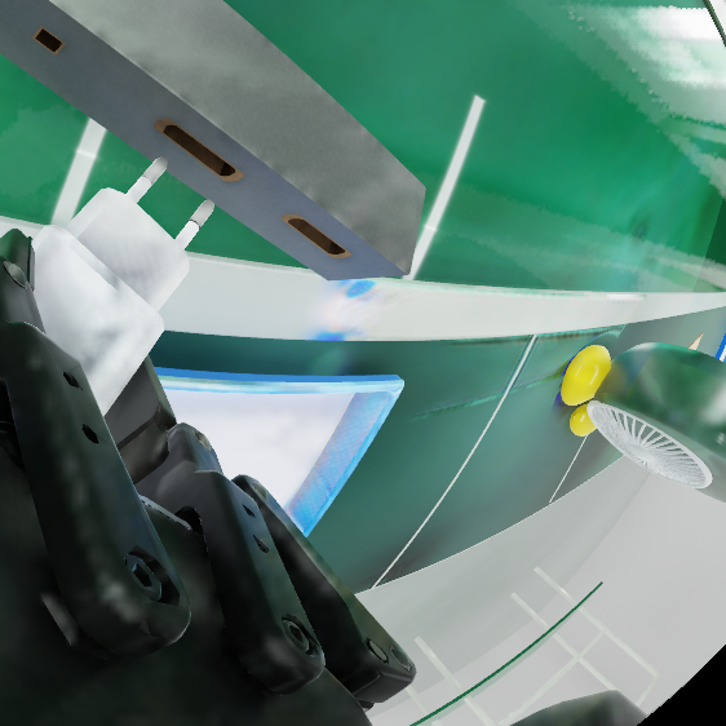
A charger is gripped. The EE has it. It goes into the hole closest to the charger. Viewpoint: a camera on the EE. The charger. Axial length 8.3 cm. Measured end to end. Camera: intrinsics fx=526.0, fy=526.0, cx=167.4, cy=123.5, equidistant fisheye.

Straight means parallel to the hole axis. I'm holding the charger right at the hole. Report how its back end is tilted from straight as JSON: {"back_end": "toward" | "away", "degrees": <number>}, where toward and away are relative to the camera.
{"back_end": "toward", "degrees": 6}

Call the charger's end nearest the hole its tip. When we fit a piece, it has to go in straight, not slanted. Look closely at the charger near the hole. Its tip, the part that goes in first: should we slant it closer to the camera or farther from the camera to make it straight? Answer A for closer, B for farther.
A

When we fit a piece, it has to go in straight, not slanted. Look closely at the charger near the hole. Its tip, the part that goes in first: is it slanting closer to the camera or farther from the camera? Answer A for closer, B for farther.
B

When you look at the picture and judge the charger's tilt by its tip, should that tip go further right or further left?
The tip should go further left.
